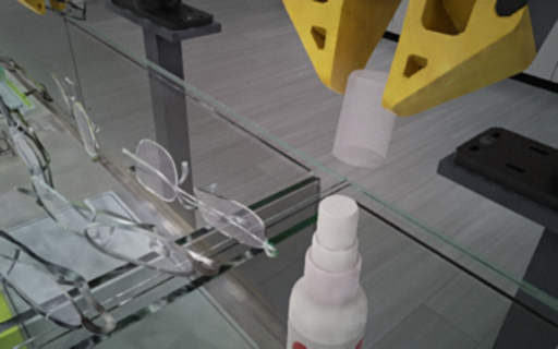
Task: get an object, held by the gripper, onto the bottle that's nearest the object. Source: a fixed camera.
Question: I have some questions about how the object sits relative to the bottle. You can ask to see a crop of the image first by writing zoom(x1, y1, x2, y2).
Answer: zoom(240, 10, 450, 220)
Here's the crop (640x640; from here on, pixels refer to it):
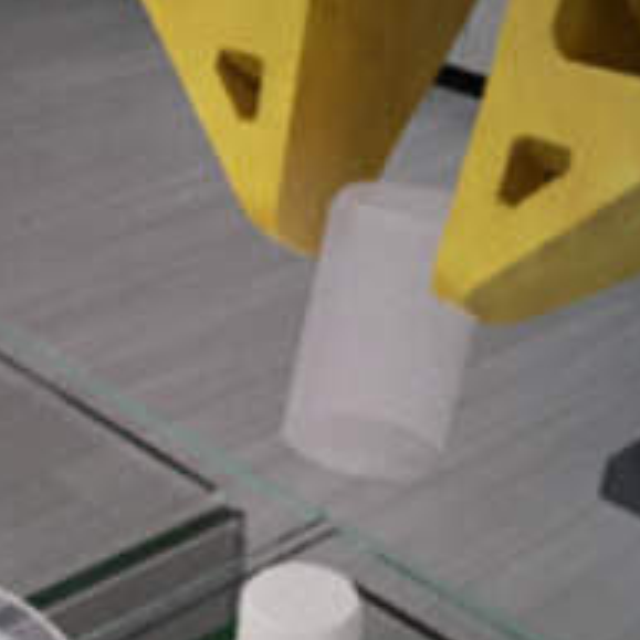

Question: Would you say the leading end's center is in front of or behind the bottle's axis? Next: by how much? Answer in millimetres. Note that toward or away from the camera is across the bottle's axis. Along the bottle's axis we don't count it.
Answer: behind, 6.8 mm

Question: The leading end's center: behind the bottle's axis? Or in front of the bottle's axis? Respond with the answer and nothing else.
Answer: behind
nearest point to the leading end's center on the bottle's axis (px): (318, 473)

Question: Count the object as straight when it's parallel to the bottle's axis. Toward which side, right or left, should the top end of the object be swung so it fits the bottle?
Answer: left

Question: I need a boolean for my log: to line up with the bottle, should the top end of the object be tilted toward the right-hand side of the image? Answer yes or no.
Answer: no
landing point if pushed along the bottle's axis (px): (344, 562)
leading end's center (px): (361, 443)
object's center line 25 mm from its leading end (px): (417, 202)
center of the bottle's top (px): (303, 594)
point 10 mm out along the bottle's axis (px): (313, 514)
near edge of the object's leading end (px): (359, 475)

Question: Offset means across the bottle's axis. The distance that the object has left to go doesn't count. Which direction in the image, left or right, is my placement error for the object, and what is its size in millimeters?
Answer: Right, 3.8 mm

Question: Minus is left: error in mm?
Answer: 3.8 mm
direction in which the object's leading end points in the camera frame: [-0.14, 0.89, 0.43]

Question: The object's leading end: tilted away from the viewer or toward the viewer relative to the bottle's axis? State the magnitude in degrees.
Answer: toward, 9 deg

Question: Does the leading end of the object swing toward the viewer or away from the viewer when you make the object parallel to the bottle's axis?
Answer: away
